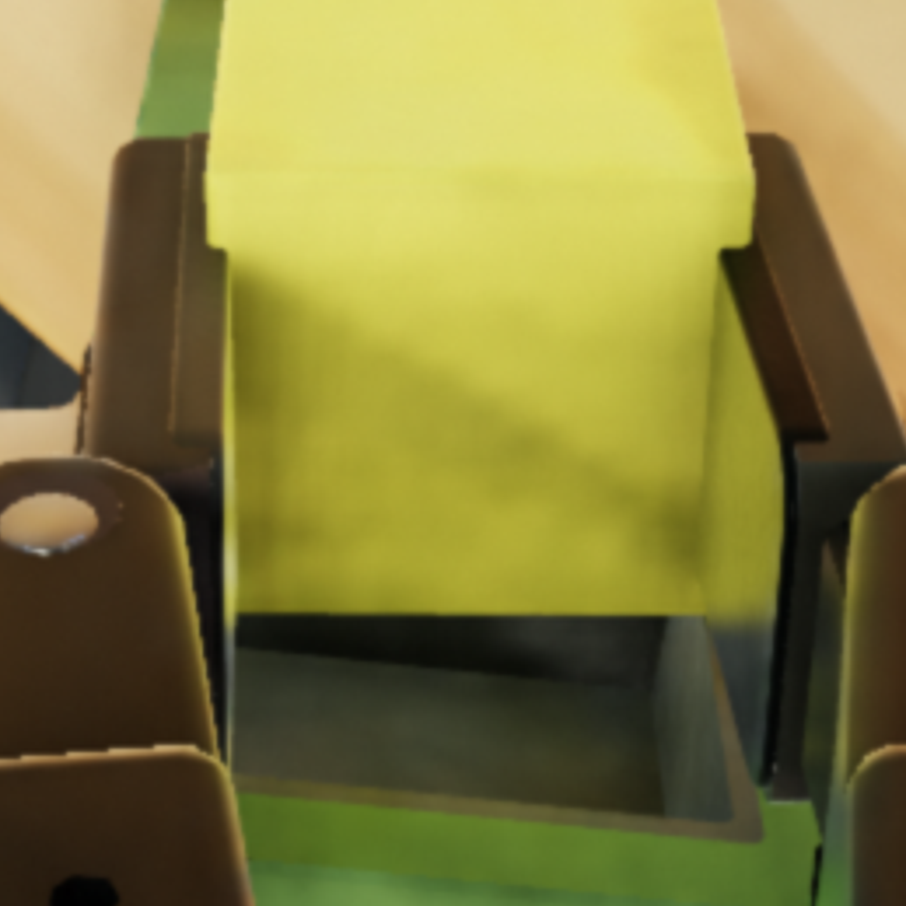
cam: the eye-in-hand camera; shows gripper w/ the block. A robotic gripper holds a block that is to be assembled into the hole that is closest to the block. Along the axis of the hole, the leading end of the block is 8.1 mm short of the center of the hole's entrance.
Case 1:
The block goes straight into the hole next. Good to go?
Not yet. Swing the block's tail end 6 degrees to the right and 4 degrees away from the viewer, pivoting on its leading end. Shift the block 5 mm toward the viewer. Then guide it straight in.
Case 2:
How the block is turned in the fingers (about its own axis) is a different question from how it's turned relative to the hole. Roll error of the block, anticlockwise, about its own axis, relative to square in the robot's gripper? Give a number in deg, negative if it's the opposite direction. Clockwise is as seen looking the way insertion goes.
0
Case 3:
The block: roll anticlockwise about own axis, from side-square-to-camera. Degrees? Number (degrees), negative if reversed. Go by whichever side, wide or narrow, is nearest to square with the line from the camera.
2
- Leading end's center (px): [464, 478]
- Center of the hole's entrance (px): [441, 628]
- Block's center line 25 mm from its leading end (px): [473, 121]
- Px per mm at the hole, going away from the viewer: 8.9
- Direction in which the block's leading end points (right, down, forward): [-0.02, 0.81, 0.58]
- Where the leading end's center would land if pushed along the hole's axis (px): [447, 585]
